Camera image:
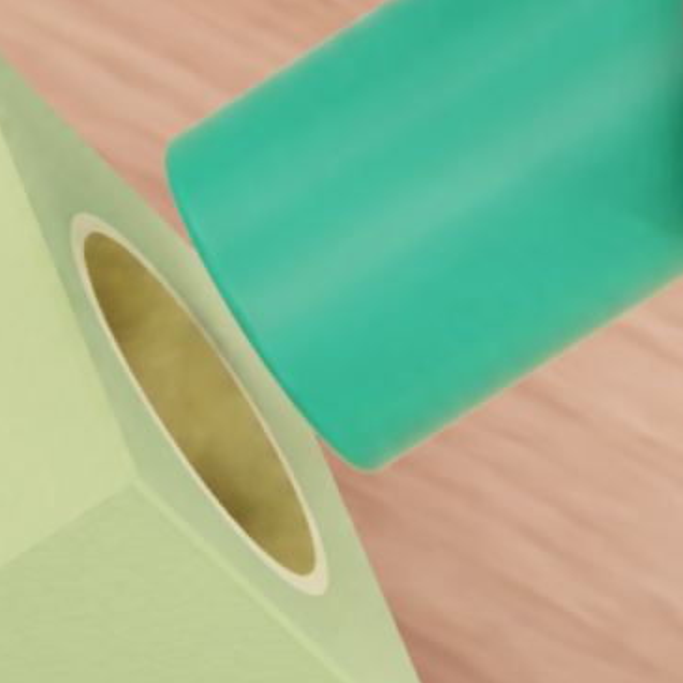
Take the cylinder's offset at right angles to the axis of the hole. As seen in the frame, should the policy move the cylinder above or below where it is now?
Below
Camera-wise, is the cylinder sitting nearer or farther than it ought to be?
farther
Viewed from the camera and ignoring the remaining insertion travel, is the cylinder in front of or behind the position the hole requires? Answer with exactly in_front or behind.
behind
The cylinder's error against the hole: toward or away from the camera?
Away
